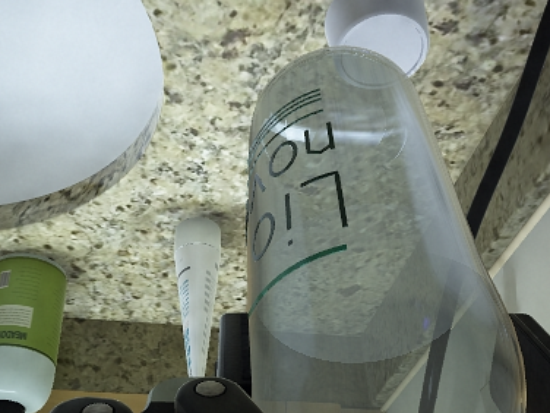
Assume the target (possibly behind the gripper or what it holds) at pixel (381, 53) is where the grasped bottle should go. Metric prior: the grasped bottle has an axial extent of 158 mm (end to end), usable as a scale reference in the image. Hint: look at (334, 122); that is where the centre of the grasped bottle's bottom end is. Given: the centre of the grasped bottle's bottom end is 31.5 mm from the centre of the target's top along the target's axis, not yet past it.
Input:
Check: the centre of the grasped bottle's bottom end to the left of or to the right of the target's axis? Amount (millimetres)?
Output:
19.7 mm left
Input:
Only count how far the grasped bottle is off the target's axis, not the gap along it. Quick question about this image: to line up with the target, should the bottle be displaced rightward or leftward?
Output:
It should be displaced rightward.
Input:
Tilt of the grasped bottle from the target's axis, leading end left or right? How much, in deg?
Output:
1.4° left
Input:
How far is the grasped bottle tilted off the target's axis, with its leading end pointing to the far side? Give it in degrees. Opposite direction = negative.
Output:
+11.6
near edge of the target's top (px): (376, 14)
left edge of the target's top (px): (335, 65)
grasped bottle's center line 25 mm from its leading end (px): (342, 165)
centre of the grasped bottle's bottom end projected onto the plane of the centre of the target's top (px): (325, 61)
